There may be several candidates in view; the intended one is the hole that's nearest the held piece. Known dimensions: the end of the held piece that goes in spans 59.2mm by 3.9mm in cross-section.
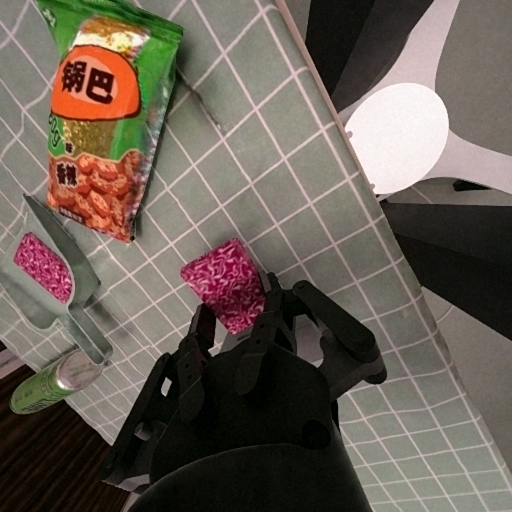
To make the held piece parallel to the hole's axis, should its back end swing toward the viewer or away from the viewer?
away
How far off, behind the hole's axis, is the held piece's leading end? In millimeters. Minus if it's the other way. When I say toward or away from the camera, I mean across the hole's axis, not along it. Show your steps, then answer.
Leading end at (255, 321), hole at (261, 329)
Gap along the axis ≈ 7.3 mm
Pushed straight in, it lands at (259, 327)
Its miss has a component of 2.8 px away from the viewer
Scale that way ≈ 0.49 px/mm
Offset = 2.8 / 0.49 = 5.7 mm
=> 5.7
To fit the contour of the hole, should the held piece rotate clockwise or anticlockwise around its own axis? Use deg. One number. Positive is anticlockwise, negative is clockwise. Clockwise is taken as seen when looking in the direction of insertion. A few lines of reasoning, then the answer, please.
Across its leading end, its midline runs from (233, 333) to (279, 309)
Matched to the hole, that would run from (233, 329) to (279, 313)
So it's rolled about 12° anticlockwise
=> -12
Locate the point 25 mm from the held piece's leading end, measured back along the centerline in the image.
(243, 305)
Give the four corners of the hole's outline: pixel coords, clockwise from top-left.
(237, 337), (287, 316), (287, 320), (236, 341)
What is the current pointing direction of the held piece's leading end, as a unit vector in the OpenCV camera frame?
[0.48, 0.79, 0.38]
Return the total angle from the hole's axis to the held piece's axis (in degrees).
12°
